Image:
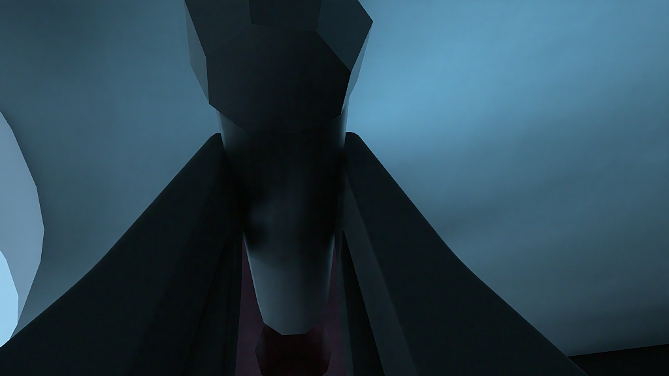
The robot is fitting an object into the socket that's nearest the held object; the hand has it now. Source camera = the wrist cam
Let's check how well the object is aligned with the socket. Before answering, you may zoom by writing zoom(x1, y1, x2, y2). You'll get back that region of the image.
zoom(110, 46, 440, 376)
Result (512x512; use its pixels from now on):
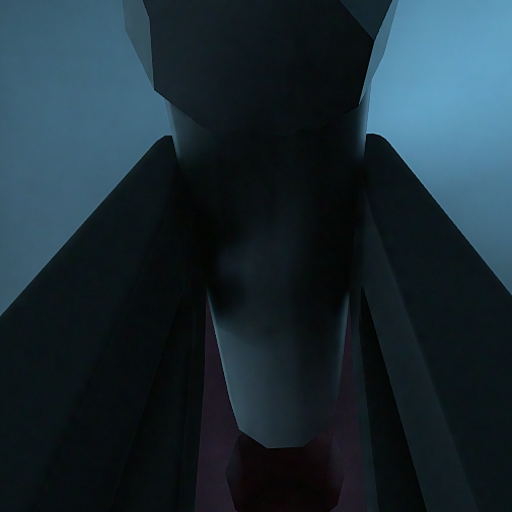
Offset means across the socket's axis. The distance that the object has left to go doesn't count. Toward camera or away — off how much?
3.3 mm away from the camera.
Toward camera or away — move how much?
3.3 mm toward the camera.
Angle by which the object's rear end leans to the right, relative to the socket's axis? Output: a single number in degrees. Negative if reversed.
-0.7
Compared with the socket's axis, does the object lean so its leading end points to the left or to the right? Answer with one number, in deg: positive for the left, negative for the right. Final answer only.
-0.7
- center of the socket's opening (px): (286, 470)
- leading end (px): (284, 396)
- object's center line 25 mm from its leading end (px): (282, 311)
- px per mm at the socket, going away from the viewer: 5.9
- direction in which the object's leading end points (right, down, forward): [-0.06, 0.60, 0.80]
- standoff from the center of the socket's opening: 23.8 mm
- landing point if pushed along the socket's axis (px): (284, 451)
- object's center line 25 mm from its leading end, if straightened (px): (284, 310)
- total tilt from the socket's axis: 0.8 deg
